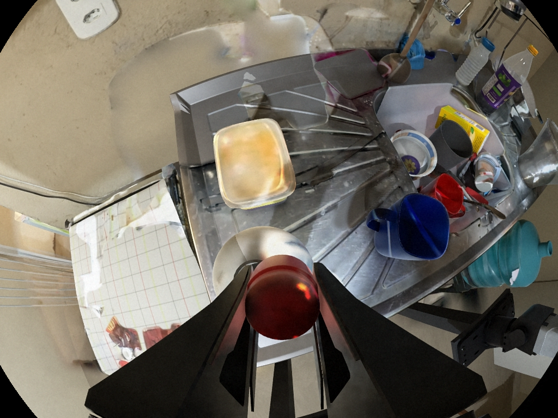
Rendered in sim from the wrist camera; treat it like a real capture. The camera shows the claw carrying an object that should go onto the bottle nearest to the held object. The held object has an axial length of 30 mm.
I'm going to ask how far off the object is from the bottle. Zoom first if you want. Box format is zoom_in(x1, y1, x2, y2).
zoom_in(170, 160, 340, 330)
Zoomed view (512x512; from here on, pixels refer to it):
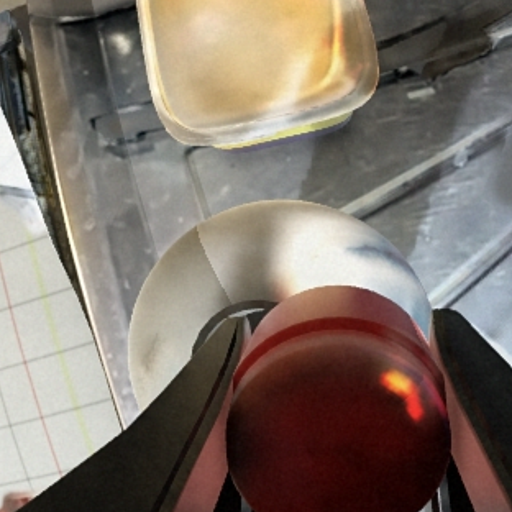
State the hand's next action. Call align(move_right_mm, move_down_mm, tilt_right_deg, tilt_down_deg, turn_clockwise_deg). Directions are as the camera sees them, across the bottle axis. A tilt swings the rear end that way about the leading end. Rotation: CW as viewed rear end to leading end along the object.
align(-12.9, -0.1, -1, -14, 0)
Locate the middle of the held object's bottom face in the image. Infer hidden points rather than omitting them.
(337, 372)
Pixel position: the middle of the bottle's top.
(257, 368)
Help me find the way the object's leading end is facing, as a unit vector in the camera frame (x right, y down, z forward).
[0.01, 0.02, 1.00]
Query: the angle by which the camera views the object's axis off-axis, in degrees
18°
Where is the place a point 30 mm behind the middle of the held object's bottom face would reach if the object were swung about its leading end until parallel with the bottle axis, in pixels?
(335, 394)
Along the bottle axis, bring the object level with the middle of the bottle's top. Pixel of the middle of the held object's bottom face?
(338, 369)
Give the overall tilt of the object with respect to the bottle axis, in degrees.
14°
